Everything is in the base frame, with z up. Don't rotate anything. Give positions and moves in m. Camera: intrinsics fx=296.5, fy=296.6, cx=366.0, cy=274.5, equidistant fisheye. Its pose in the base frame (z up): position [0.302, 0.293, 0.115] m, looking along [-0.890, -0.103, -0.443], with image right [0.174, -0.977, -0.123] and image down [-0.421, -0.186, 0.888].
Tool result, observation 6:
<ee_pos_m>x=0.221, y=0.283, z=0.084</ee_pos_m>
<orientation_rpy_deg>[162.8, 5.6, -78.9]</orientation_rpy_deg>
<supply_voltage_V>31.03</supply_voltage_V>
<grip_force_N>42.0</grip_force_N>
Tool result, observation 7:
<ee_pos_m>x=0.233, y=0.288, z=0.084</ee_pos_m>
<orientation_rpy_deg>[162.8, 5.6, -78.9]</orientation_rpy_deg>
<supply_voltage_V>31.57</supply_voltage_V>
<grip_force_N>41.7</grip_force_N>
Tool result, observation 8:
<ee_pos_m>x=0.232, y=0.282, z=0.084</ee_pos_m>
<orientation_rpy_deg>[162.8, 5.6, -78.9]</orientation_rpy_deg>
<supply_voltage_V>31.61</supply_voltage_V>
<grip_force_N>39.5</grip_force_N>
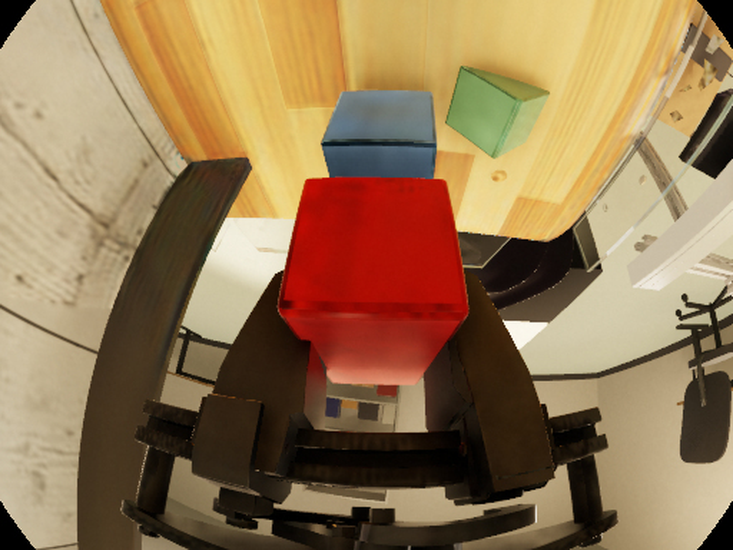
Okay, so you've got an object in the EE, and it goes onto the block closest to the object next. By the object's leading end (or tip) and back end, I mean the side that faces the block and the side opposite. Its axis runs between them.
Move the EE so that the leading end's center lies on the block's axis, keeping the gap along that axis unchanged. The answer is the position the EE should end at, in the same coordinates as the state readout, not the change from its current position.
x=0.230, y=0.281, z=0.084
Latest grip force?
39.5 N
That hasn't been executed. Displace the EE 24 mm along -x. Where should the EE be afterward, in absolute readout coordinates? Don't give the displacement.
x=0.208, y=0.282, z=0.084
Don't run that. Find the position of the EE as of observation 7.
x=0.233, y=0.288, z=0.084
